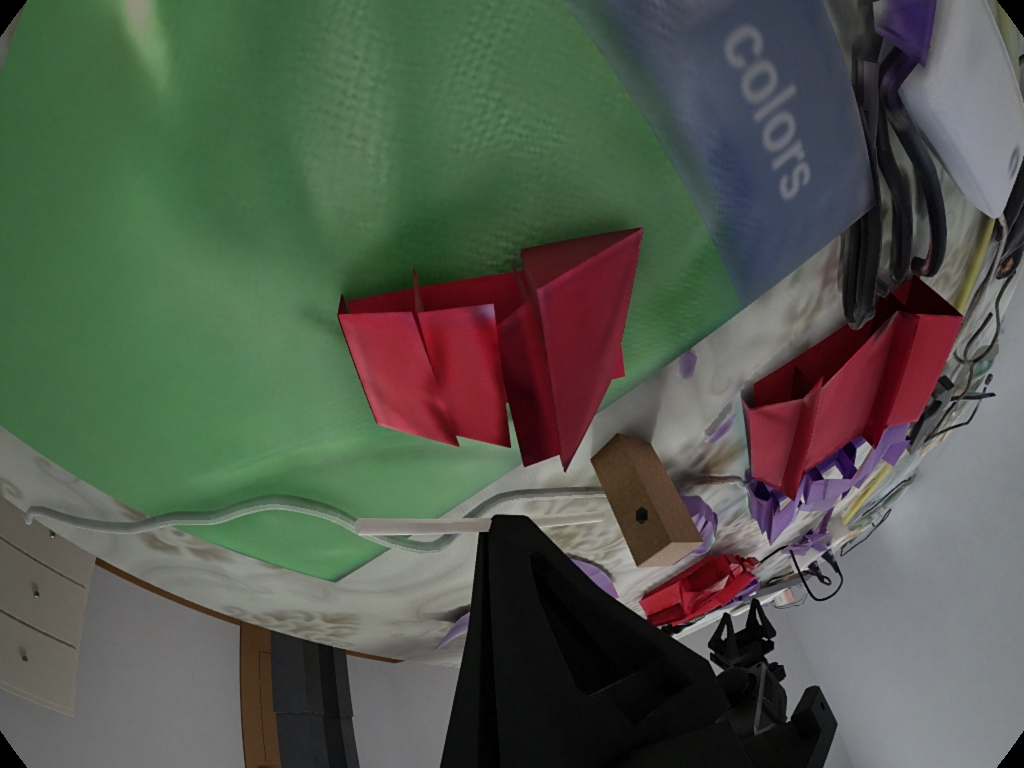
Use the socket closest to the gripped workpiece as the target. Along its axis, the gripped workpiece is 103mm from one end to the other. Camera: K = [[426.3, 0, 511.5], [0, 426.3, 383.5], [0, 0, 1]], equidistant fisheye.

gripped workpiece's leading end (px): [601, 515]
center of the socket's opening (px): [641, 515]
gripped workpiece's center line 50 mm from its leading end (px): [514, 523]
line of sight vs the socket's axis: 37 degrees
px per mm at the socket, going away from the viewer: 1.9
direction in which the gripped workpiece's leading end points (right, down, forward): [0.71, 0.19, 0.68]
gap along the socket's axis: 14.3 mm
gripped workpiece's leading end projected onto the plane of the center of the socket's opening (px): [623, 518]
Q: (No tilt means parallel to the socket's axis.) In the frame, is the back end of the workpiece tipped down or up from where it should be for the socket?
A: down
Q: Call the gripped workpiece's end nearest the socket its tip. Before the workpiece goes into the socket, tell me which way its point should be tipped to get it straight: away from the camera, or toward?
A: Toward
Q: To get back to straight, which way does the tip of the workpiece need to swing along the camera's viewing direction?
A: Toward the camera
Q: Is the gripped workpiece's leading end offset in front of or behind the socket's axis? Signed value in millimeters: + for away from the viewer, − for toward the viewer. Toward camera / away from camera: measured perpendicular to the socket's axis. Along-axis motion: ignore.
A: 9.5
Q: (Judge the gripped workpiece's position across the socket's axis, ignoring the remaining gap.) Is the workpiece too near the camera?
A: No
